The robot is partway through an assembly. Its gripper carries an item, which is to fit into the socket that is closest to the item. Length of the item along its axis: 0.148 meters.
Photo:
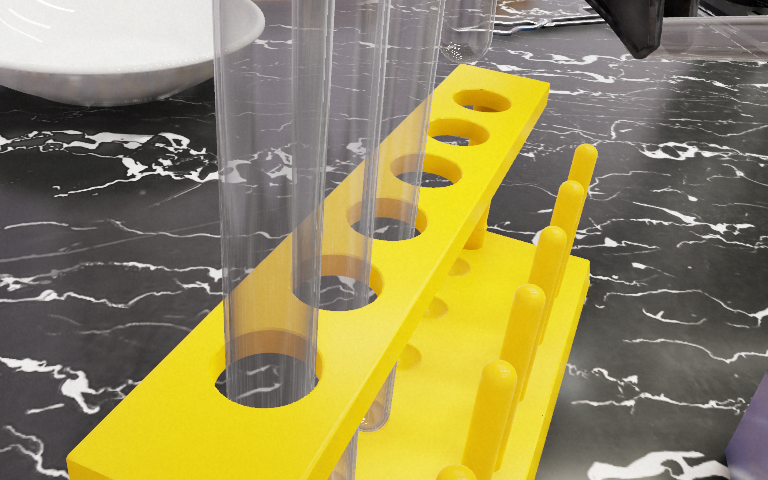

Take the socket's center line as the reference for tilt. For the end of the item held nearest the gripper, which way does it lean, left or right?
left
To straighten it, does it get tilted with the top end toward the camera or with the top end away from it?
Top away
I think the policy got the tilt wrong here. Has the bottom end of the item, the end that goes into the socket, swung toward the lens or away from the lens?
away
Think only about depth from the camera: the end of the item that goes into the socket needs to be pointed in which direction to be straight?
Toward the camera
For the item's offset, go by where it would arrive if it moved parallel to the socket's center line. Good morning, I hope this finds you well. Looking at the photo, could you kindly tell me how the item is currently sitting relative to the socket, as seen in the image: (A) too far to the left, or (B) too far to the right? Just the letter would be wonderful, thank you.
B
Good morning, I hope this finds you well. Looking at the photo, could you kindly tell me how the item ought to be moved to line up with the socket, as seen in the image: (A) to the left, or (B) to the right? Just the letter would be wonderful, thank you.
A
